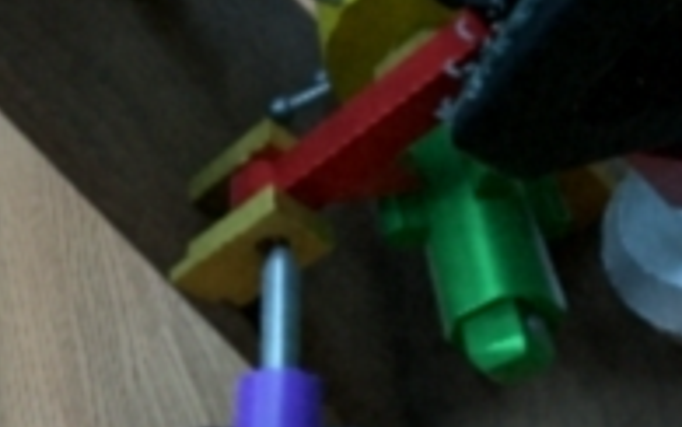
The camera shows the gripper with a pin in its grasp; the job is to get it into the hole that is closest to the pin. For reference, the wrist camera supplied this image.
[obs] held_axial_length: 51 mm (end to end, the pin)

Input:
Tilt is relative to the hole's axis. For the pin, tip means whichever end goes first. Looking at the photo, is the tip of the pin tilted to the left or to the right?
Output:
To the right.

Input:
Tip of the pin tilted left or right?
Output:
Right

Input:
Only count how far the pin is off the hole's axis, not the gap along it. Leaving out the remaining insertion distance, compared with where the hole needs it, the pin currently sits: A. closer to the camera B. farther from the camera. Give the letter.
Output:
A

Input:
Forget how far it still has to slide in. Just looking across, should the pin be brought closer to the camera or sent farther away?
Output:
farther away

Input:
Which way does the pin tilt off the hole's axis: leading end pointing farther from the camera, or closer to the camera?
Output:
closer
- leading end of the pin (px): (281, 250)
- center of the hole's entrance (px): (273, 250)
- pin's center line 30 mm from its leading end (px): (279, 414)
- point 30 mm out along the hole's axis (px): (283, 402)
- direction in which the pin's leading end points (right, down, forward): [0.03, -0.86, 0.51]
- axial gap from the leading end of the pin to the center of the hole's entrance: 1.8 mm
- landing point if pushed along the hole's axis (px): (281, 242)
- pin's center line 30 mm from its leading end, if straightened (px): (293, 406)
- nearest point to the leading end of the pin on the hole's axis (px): (273, 258)
